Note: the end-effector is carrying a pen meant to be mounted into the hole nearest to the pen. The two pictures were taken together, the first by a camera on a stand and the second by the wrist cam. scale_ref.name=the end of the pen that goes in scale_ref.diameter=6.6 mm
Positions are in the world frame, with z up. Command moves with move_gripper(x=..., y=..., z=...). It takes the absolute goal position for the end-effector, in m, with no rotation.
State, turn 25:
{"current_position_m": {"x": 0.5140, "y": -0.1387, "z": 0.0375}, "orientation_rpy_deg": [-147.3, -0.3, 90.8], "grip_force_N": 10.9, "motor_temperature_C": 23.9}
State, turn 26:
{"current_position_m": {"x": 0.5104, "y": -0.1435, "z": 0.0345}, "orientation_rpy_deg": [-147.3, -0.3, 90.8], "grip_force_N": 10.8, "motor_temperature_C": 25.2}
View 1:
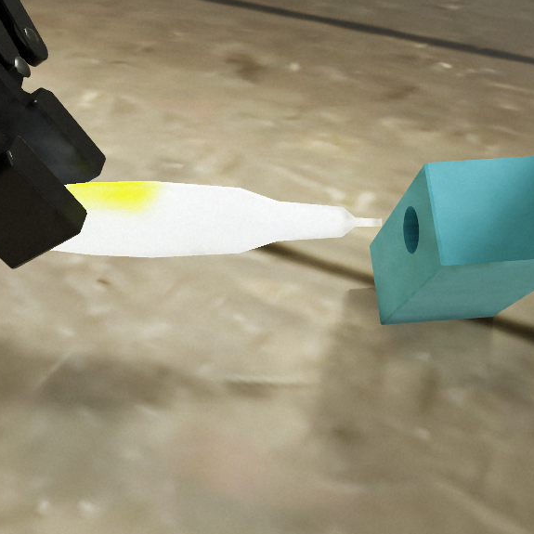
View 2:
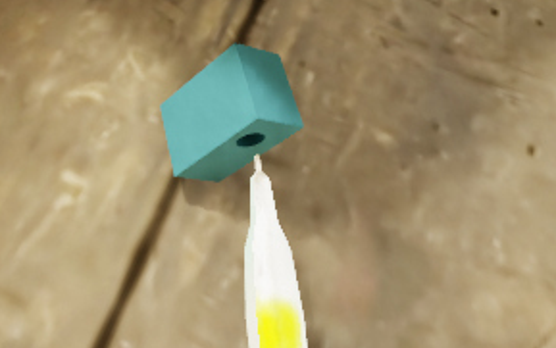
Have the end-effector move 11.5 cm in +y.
move_gripper(x=0.5104, y=-0.0285, z=0.0345)
